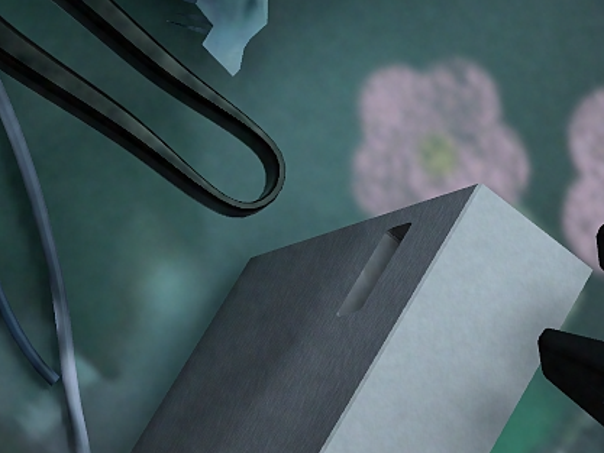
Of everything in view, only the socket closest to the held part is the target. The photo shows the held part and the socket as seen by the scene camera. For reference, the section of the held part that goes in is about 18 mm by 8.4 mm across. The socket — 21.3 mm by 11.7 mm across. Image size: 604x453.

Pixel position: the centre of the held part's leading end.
(273,198)
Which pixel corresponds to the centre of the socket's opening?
(373,269)
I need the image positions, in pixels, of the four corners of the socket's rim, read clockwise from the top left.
(387,229), (413,220), (360,310), (334,317)
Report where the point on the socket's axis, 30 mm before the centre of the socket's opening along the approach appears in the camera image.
(252,177)
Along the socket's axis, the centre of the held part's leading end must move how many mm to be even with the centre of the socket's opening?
24.3 mm
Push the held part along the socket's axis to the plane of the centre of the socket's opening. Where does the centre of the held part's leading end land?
(371,272)
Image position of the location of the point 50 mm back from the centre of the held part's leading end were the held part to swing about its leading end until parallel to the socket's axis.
(62,39)
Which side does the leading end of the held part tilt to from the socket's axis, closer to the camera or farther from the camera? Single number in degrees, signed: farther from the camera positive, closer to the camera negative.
-6
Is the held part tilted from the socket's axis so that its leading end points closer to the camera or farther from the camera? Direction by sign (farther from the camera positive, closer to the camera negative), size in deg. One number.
-6
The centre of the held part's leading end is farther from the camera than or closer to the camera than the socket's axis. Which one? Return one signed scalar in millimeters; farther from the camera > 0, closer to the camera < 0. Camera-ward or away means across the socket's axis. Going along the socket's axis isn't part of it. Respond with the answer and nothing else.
0.1
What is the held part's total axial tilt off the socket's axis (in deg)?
7°
